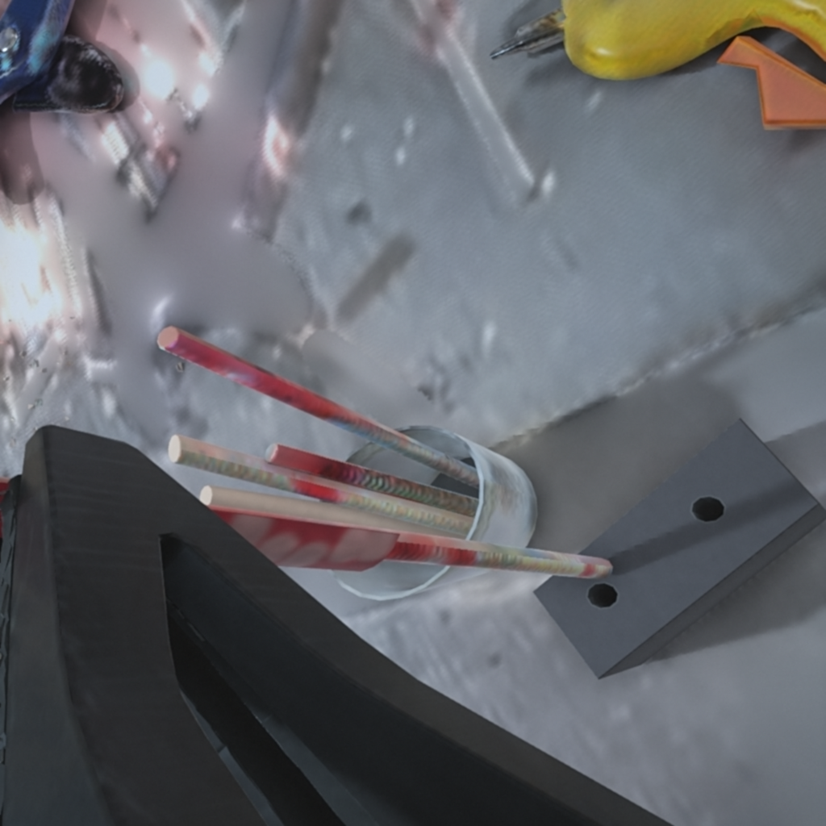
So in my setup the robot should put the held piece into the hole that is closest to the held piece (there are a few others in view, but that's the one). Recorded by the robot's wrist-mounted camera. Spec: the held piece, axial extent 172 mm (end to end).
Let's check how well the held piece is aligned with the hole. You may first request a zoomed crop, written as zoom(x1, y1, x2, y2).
zoom(520, 490, 670, 640)
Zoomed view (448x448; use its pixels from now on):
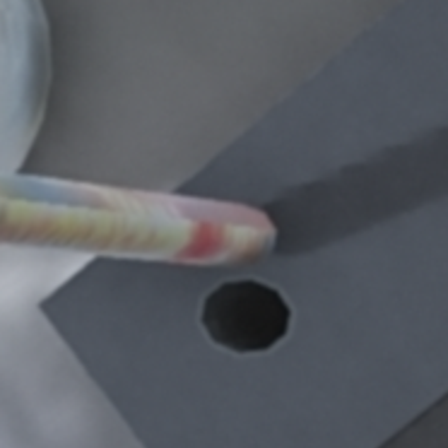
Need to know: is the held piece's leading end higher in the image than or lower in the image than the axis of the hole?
Higher
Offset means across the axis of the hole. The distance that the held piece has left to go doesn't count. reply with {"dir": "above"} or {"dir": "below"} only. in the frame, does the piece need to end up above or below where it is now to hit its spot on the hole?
{"dir": "below"}
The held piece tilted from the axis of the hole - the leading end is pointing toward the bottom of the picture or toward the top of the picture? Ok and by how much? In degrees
2 degrees down
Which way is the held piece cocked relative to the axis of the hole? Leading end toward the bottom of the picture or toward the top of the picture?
Down
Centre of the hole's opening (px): (245, 316)
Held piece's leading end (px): (241, 236)
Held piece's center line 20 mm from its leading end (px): (130, 224)
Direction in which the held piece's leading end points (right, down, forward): [0.53, 0.17, 0.83]
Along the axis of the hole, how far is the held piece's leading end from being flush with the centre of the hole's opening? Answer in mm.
Hard to tell from nearly end-on: about 0 to 16 mm. A look from the side would settle it.
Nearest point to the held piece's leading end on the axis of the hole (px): (235, 316)
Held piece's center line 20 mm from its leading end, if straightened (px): (164, 232)
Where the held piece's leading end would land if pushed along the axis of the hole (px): (251, 236)
